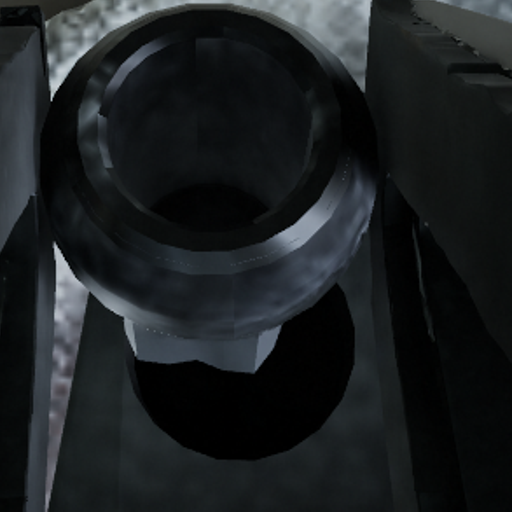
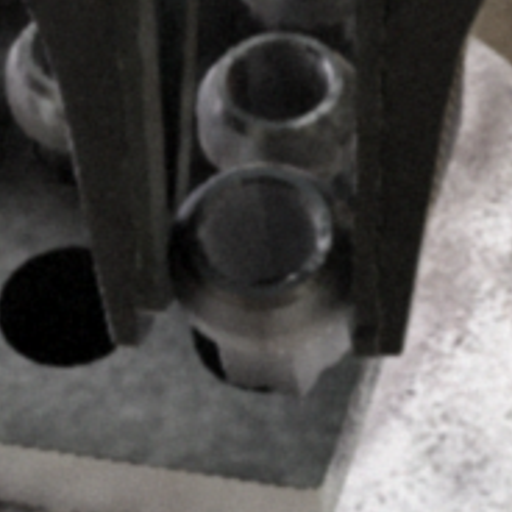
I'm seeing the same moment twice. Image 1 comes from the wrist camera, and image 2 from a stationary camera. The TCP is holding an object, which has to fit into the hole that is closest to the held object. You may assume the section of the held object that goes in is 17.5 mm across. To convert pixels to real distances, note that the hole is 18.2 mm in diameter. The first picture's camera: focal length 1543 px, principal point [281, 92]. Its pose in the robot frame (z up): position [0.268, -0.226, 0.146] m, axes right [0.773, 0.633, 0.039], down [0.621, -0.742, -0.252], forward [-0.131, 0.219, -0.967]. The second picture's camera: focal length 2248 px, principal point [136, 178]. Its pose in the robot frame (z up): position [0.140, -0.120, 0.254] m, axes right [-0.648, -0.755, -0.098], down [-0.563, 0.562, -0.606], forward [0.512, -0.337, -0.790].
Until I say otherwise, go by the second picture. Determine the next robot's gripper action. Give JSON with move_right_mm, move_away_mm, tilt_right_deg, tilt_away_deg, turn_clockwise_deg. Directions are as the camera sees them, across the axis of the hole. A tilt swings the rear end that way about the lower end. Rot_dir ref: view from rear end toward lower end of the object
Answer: {"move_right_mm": -1.5, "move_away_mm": 5.2, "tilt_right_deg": 3, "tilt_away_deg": 10, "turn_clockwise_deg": 0}
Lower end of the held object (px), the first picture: [208, 272]
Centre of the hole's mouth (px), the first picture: [240, 342]
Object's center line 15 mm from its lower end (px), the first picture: [209, 203]
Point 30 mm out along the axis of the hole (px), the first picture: [246, 295]
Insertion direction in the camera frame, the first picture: [-0.04, 0.25, 0.97]
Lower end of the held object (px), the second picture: [279, 334]
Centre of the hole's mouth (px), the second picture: [266, 329]
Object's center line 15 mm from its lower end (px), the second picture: [269, 282]
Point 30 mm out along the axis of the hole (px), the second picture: [253, 183]
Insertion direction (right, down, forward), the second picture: [0.10, 0.61, 0.79]
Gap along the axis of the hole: 6 mm
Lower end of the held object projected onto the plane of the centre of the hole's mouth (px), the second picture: [282, 363]
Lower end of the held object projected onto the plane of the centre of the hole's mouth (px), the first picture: [208, 283]
